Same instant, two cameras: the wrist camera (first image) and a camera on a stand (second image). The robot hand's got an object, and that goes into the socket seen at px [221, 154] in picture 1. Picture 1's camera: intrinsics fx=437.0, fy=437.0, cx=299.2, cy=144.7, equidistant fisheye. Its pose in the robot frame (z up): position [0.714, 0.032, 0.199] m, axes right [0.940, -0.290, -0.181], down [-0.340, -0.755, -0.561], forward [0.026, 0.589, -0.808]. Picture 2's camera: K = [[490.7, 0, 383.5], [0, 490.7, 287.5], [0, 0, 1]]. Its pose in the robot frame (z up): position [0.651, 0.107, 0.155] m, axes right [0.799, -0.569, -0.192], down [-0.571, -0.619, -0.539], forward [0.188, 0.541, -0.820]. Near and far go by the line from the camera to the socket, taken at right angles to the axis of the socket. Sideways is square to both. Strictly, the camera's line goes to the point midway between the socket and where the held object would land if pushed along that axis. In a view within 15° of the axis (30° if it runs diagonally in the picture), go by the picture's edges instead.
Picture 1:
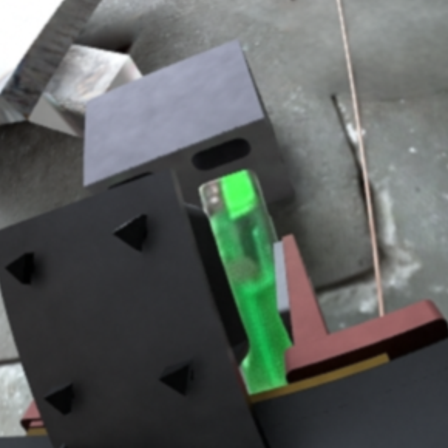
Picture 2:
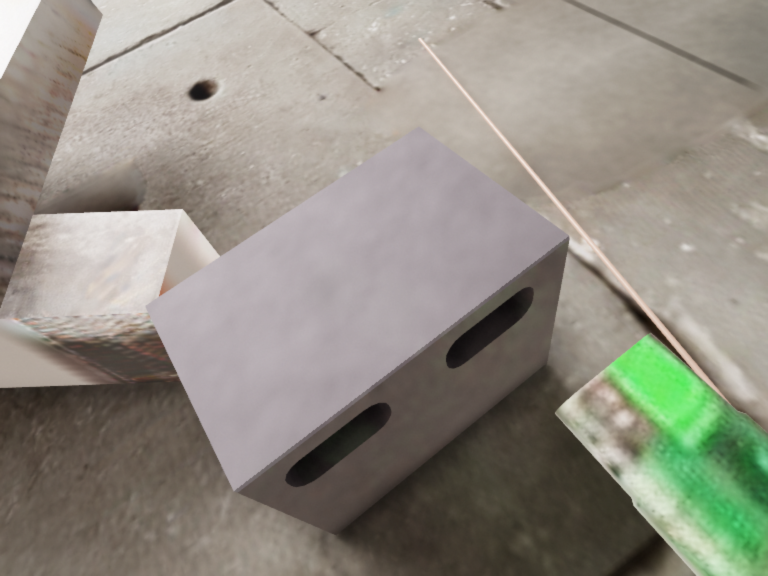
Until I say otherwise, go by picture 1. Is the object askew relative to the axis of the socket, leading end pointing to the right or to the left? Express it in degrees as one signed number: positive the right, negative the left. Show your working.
Leading end at x=227, y=182
50 mm back along its center line: x=264, y=315
If it were straight, that would be at x=261, y=311
The difference has a component of 1.3 px to the right
At about 3.14 px/mm, that's 1.3 / 3.14 = 0.4 mm
Its back end leans asin(0.4 / 50) = 0° that way
So: 0

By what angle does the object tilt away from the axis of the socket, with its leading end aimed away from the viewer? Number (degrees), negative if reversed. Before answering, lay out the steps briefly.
If it were straight, the object would be seen about 56° from end-on
It's seen about 63° from end-on
Its back end leans 63 - 56 = 7° away from the viewer, so its leading end points toward the viewer
So: -7

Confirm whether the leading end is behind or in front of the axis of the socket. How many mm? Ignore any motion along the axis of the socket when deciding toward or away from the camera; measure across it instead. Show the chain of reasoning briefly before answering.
Picture 1: leading end at x=227, y=182, socket at x=221, y=154
Picture 2: leading end at x=602, y=373, socket at x=490, y=328
Let g be the gap along the axis, d the offset away from picture 1's camera, and s the offset to the right in picture 1
s ≈ 0.0 mm
In picture 1 it looks 10.4 mm out along the axis: 0.79 g + 0.61 d = 10.4
In picture 2 it looks -7.9 mm across the axis (down is positive): 0.5 d - 0.87 s = -7.9
Solving: g = 25.4 mm, d = -15.8 mm
So: In front, 15.8 mm
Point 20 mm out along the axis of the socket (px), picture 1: x=230, y=193
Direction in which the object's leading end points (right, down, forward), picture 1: [-0.30, -0.83, 0.48]
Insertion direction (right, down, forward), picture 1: [-0.29, -0.75, 0.59]
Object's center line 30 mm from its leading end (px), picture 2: x=757, y=528
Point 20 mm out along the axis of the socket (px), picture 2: x=557, y=392
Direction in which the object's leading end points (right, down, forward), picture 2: [-0.58, -0.69, 0.43]
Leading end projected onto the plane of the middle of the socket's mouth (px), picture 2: x=501, y=283
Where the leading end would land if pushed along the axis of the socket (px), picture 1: x=215, y=131
